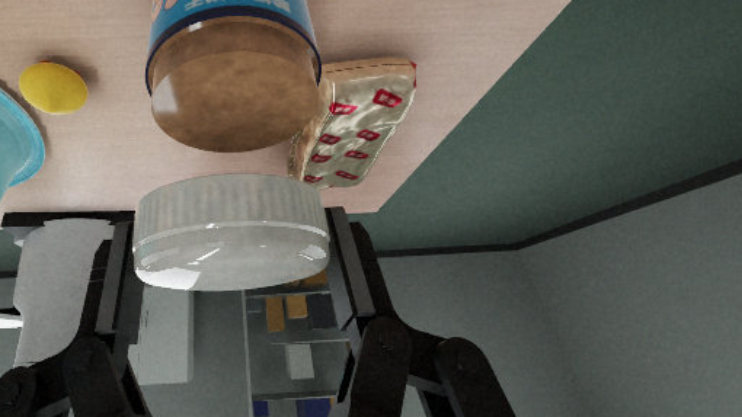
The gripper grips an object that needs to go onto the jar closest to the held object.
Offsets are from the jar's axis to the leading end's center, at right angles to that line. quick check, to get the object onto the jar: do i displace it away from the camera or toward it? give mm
toward the camera, 21.8 mm
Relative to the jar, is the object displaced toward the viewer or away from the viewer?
Away from the viewer
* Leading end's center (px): (229, 210)
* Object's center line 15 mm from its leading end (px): (231, 250)
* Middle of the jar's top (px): (235, 112)
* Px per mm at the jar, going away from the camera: 1.6
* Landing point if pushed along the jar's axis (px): (226, 142)
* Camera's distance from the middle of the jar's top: 12.9 cm
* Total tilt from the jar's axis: 1°
